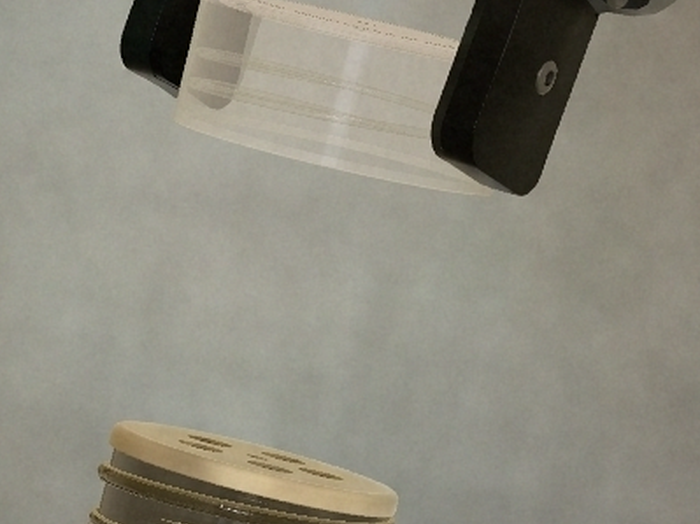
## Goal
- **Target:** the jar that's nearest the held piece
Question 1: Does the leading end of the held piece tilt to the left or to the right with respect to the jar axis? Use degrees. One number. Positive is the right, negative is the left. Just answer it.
1

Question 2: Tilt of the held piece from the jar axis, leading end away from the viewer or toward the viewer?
Away

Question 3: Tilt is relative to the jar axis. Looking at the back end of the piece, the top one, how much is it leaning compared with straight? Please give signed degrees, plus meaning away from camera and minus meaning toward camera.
-2°

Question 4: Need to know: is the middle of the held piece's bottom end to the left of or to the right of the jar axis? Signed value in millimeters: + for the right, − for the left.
-0.2

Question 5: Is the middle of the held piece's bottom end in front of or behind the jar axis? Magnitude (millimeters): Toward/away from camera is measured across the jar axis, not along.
Hard to tell from this view: somewhere between 5.0 mm in front and 5.0 mm behind. A closer look or another angle would help.
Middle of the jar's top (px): (257,456)
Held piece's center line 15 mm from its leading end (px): (358,46)
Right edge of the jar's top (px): (401,493)
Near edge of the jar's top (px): (253,471)
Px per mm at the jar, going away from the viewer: 0.8
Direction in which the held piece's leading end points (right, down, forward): [-0.23, 0.97, 0.11]
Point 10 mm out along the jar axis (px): (276,384)
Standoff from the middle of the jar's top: 41.3 mm
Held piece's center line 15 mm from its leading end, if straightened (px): (361,47)
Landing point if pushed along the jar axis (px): (255,455)
